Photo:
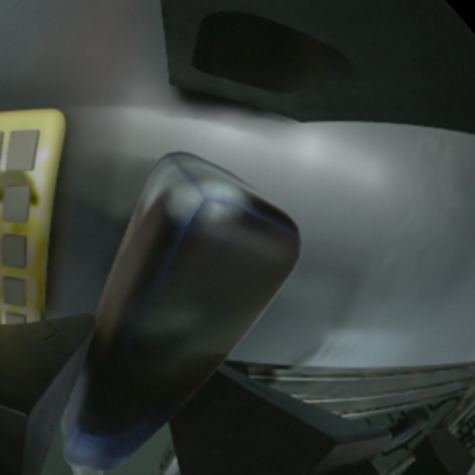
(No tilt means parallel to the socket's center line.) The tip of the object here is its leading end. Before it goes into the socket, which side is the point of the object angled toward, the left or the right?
It's angled toward the right.
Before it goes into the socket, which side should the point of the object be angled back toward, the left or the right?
It should be angled back toward the left.
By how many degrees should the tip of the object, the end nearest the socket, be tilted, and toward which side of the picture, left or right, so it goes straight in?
13° to the left
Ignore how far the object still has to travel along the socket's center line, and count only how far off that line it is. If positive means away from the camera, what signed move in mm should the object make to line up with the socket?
+3 mm
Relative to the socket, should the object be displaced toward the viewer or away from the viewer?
Away from the viewer
